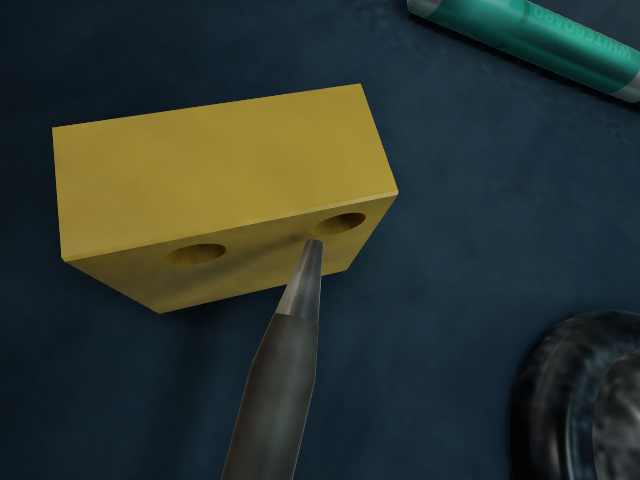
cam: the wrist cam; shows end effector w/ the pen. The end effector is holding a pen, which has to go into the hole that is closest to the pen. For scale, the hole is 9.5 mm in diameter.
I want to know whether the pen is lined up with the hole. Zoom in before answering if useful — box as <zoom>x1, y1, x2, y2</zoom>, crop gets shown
<zoom>180, 130, 470, 420</zoom>
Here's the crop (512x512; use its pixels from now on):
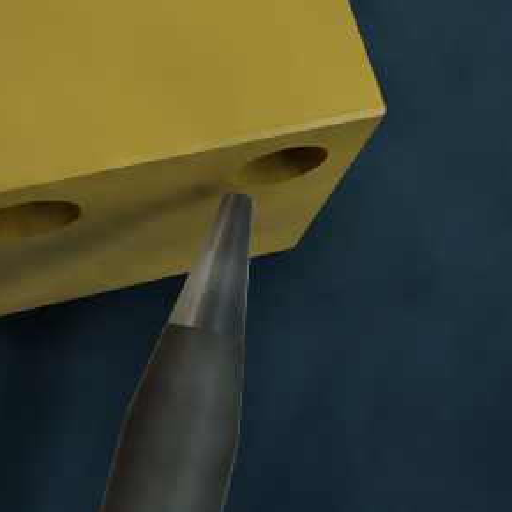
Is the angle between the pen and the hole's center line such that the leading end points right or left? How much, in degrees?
Right, 27 degrees
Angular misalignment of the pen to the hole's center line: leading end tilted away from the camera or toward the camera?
Away
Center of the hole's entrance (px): (280, 167)
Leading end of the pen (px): (238, 198)
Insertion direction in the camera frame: [-0.25, -0.92, 0.29]
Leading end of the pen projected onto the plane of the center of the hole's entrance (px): (233, 178)
